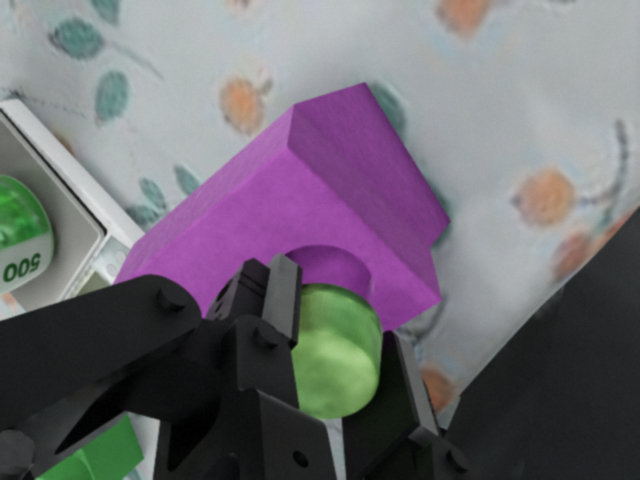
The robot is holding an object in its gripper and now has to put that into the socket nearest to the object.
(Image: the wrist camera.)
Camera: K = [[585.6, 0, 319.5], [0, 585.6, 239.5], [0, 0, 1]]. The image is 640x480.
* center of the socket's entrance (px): (319, 289)
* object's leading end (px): (323, 330)
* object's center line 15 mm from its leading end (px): (315, 372)
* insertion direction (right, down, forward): [0.03, -0.55, 0.83]
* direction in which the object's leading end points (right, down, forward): [0.12, -0.54, 0.83]
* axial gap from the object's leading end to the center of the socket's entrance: 33.1 mm
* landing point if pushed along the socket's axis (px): (325, 255)
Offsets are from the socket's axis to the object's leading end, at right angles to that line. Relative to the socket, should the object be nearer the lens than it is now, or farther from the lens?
Farther
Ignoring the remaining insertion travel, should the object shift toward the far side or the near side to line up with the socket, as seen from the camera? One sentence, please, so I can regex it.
It should shift toward the far side.
